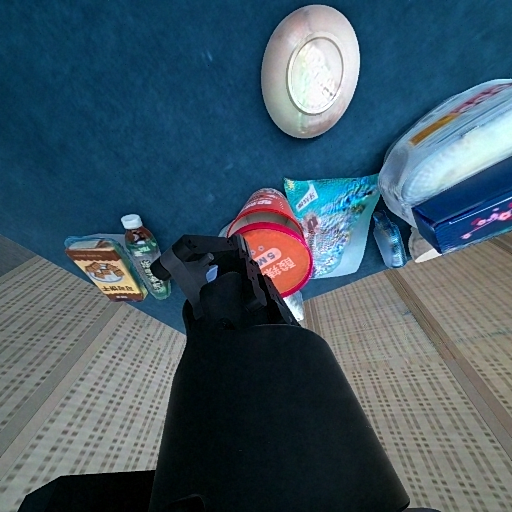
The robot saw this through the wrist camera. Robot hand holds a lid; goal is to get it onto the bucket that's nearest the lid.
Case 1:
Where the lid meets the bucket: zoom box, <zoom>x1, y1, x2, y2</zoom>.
<zoom>200, 210, 340, 350</zoom>
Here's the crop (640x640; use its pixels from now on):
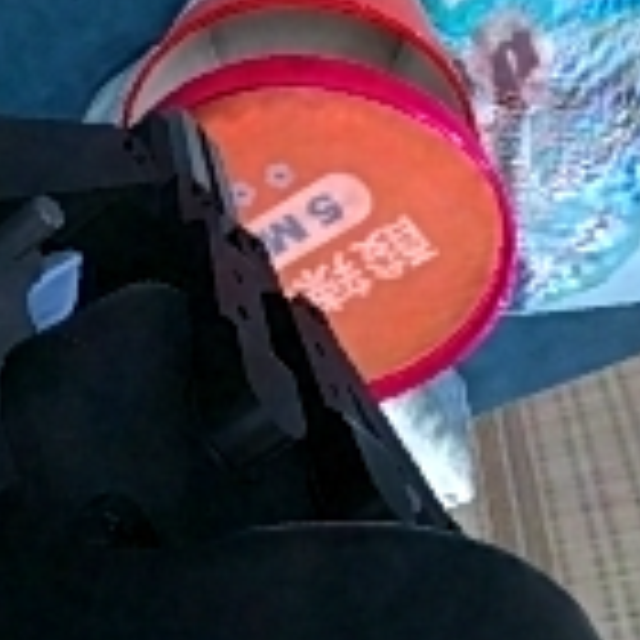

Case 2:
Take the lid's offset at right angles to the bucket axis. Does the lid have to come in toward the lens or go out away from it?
in

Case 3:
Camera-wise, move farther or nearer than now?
Nearer

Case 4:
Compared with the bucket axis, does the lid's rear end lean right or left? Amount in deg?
Right, 7°

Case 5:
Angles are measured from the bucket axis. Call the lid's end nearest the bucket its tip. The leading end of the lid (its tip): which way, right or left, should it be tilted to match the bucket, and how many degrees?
Right, 7°

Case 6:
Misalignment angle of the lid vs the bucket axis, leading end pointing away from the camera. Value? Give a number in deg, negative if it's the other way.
0
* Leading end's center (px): (301, 239)
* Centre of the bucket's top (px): (295, 169)
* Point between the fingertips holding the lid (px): (165, 162)
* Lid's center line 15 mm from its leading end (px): (306, 274)
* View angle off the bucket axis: 36°
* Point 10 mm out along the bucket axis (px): (294, 189)
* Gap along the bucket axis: 23.1 mm
